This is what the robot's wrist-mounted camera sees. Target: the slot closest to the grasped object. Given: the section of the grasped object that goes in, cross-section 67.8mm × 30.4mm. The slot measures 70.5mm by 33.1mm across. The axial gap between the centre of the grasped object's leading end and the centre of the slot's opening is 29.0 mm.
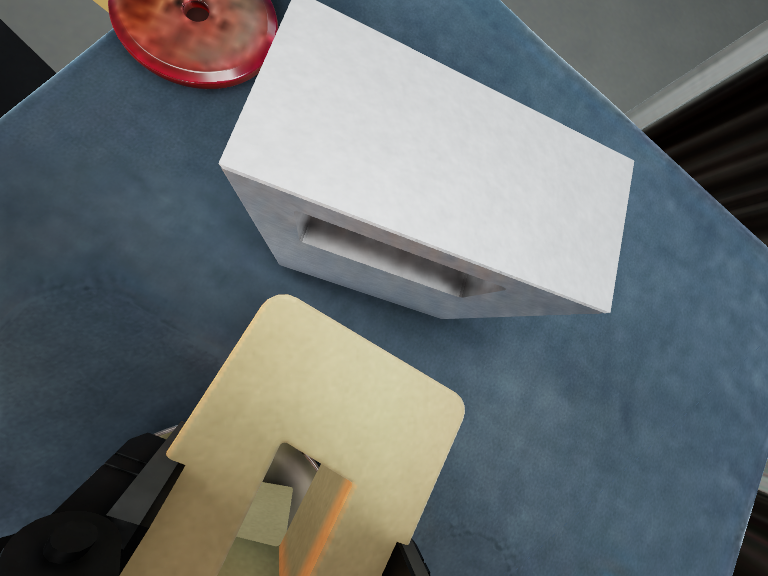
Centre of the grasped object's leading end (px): [371, 343]
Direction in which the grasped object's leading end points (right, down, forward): [0.50, -0.84, 0.22]
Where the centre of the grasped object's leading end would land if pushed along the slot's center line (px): [396, 259]

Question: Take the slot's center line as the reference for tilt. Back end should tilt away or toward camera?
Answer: away

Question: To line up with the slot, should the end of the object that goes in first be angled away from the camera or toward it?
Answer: toward

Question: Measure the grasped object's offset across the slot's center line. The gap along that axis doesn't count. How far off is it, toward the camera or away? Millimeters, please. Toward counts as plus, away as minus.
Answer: +4.6 mm

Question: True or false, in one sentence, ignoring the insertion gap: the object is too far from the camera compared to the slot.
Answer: False, it is not too far from the camera.

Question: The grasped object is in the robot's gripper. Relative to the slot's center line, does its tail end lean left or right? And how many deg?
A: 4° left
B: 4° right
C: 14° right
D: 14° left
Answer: D

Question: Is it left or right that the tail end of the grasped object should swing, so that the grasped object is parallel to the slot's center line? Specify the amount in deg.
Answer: 14° right

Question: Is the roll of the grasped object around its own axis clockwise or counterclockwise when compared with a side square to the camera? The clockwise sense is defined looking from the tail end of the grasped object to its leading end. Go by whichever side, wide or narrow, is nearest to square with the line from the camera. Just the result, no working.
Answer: Clockwise

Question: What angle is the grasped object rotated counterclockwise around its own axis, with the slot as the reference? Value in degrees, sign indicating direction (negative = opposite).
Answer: -8
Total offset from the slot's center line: 4.6 mm
